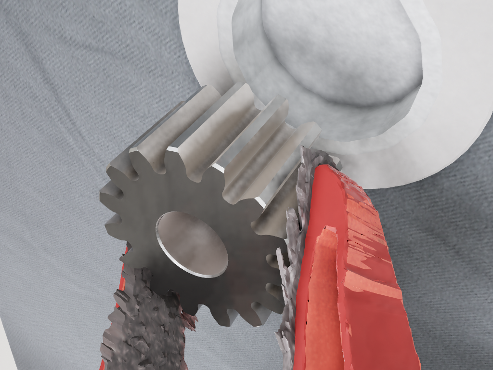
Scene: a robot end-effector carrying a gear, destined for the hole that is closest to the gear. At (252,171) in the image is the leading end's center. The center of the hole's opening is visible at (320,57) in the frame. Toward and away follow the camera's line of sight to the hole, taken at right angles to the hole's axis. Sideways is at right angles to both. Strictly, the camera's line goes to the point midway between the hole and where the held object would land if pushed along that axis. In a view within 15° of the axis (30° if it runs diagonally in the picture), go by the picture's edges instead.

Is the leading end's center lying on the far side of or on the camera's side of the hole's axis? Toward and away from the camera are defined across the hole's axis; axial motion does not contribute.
Far side
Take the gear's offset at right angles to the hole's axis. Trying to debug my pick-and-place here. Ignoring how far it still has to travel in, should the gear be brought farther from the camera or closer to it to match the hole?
Closer
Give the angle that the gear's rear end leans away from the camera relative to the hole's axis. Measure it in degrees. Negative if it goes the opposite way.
-6
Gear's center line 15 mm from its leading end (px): (219,212)
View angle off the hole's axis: 37 degrees
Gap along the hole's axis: 22 mm
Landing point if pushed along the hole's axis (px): (295,115)
